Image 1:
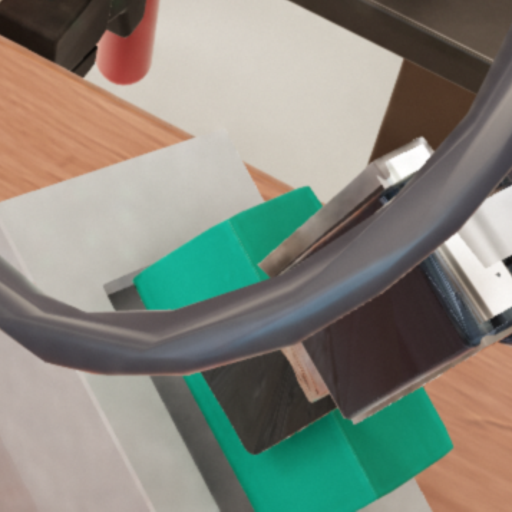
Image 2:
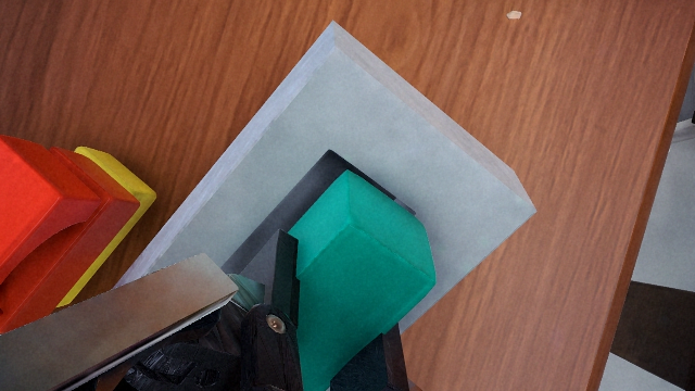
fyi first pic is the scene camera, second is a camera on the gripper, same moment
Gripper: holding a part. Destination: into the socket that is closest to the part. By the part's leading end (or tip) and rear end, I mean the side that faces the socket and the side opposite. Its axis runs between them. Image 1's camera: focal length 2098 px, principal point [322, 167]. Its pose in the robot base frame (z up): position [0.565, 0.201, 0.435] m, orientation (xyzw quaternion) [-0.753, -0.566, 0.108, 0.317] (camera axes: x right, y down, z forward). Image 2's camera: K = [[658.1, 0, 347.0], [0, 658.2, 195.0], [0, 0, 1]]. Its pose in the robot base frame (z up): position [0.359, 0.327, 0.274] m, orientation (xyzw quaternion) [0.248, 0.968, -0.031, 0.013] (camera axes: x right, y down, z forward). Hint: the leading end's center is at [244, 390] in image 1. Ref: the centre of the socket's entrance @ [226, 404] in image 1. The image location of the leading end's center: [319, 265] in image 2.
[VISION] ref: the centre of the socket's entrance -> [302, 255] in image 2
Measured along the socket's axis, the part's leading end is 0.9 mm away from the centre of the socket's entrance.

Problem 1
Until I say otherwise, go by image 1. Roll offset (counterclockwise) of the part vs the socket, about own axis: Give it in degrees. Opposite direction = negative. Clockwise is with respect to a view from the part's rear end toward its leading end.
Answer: 1
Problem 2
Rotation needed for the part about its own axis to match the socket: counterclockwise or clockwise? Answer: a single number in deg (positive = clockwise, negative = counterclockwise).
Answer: 1
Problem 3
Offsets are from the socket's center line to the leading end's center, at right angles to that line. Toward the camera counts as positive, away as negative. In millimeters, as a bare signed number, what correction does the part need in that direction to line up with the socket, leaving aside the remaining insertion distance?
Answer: 6
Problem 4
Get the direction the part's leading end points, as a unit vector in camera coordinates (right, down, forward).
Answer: [-0.67, 0.43, 0.60]
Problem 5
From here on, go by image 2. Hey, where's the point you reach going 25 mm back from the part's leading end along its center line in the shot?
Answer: [317, 320]
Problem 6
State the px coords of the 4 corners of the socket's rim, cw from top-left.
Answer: [328, 146], [417, 212], [280, 348], [194, 296]
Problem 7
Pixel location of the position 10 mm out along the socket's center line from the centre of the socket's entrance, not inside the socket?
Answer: [301, 276]
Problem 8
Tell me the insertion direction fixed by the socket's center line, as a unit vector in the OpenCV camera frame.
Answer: [-0.03, -0.48, 0.88]
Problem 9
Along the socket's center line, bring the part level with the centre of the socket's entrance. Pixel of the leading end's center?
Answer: [319, 264]
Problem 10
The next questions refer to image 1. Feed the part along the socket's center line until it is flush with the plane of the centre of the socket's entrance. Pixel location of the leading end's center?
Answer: [240, 392]
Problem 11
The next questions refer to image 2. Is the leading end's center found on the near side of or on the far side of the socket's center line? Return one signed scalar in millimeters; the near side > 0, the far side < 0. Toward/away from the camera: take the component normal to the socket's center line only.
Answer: -3
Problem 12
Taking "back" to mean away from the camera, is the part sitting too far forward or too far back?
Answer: too far back
